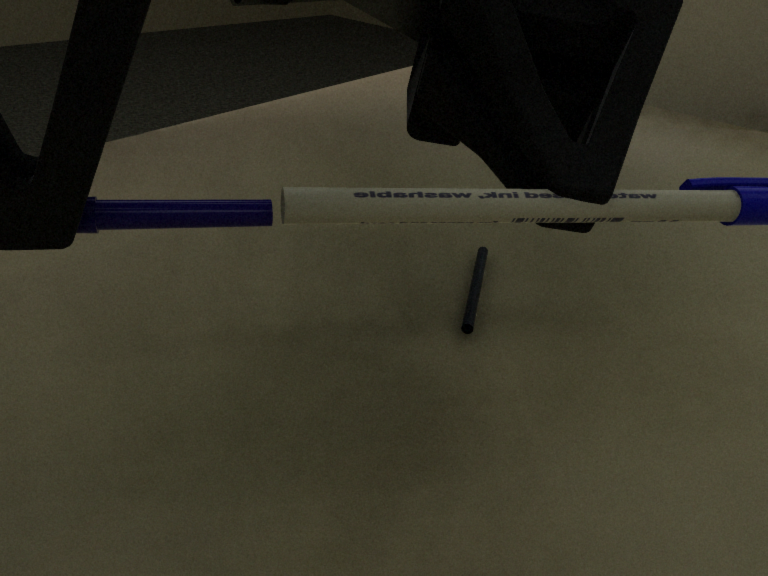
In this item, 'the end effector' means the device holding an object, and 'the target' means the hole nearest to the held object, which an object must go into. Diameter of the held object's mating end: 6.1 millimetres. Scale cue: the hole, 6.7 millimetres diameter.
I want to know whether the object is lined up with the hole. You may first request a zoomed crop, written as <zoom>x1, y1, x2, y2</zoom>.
<zoom>160, 140, 340, 320</zoom>
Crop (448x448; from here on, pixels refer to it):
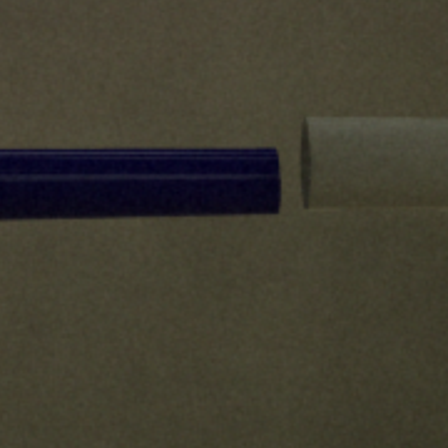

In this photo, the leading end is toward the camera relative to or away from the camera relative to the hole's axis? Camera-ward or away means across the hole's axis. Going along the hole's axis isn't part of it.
Away

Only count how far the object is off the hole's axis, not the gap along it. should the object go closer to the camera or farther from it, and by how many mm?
closer to the camera, 3.1 mm

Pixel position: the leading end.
(276, 181)

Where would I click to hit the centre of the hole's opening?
(305, 164)

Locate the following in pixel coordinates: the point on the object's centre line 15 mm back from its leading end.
(105, 183)

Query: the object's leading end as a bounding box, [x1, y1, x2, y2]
[273, 148, 280, 214]

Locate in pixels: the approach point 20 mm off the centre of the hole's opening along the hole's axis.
(71, 163)

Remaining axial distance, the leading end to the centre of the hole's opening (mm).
2.2 mm

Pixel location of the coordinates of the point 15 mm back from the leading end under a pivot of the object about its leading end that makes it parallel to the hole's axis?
(105, 181)

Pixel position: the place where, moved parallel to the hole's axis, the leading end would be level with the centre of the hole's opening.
(301, 181)
